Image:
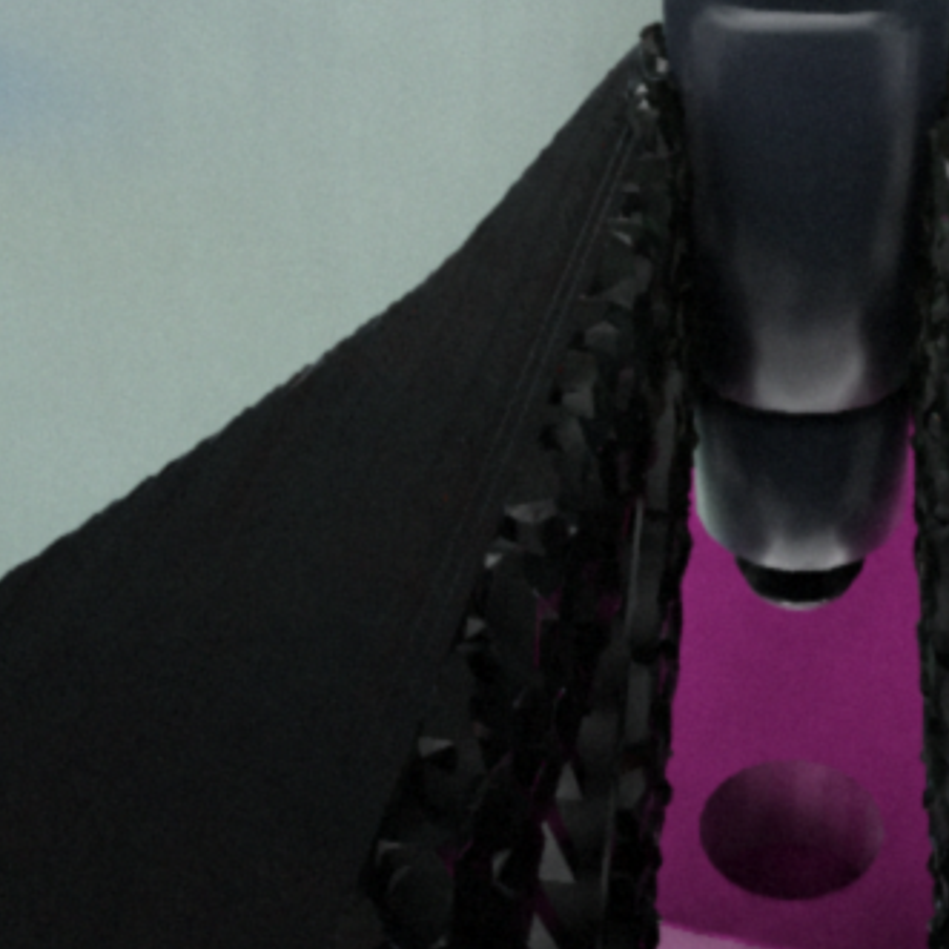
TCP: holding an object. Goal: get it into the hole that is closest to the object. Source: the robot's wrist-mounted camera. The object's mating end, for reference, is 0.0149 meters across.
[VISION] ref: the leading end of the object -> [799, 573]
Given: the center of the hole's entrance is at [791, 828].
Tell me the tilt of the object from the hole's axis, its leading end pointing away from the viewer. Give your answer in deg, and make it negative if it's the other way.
-2

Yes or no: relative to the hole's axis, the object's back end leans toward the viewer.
No

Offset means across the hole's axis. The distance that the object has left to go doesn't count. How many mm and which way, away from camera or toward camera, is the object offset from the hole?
3.0 mm away from the camera.
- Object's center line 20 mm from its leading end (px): [802, 383]
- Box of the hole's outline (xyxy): [699, 759, 884, 900]
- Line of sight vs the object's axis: 42 deg
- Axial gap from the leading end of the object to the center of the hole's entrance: 35.0 mm
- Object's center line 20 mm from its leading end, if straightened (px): [806, 389]
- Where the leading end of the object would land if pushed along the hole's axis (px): [790, 801]
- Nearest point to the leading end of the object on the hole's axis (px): [800, 602]
